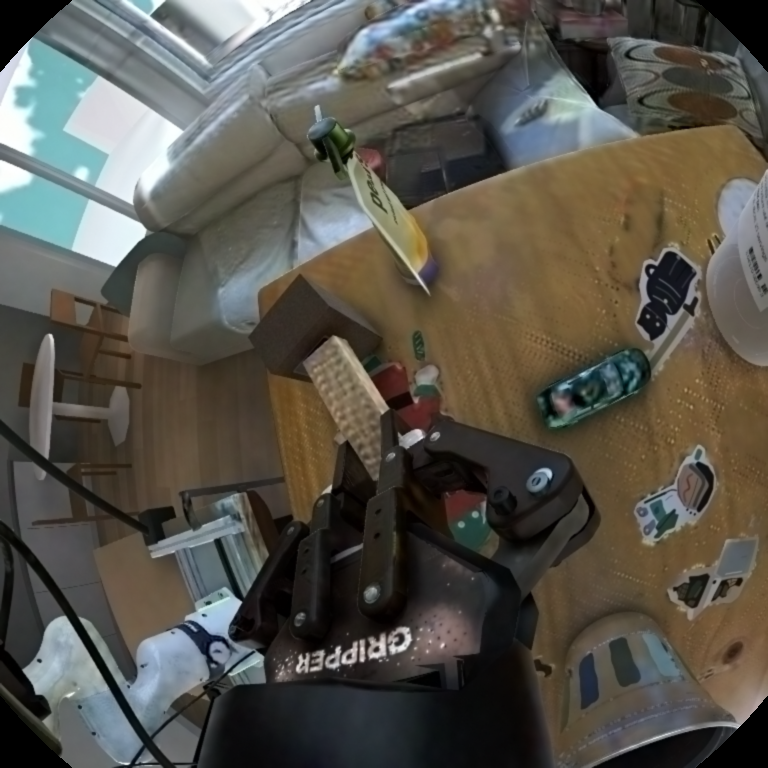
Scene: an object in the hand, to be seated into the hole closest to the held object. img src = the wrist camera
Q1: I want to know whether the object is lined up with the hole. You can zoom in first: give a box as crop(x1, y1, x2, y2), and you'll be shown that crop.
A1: crop(210, 290, 450, 530)
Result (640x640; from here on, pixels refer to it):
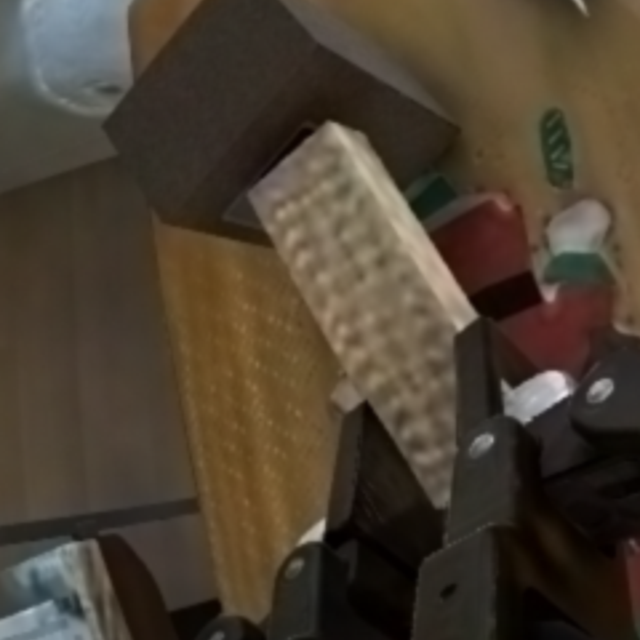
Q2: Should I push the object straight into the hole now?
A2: Not yet. Tilt the object's rear end 7.1° right and 6.4° towards the camera, pivoting on its leading end. Move the object 0.5 cm left and 1.2 cm away from the camera. Then push it straight in.
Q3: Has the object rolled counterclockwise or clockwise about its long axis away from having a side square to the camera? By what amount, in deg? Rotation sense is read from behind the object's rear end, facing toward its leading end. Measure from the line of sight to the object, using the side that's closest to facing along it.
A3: Counterclockwise, 22.9°
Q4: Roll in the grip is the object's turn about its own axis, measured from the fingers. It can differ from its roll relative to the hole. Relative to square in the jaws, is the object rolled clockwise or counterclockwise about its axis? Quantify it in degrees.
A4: Counterclockwise, 2.1°
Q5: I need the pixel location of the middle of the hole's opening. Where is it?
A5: (286, 179)
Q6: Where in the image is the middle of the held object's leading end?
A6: (304, 162)
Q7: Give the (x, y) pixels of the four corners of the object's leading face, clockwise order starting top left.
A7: (243, 193), (328, 118), (364, 131), (283, 201)
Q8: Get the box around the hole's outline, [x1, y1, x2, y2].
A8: [225, 125, 345, 227]
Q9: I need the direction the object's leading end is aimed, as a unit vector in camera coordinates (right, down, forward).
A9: [-0.52, -0.81, 0.27]
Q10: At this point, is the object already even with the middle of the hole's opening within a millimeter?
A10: No
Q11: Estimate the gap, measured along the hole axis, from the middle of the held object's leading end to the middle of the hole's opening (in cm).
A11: 0.7 cm
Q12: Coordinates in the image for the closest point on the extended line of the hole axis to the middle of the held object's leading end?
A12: (303, 200)
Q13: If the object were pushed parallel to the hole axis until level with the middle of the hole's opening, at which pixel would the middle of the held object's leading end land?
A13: (286, 140)
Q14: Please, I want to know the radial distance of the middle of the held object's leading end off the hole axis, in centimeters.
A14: 1.3 cm
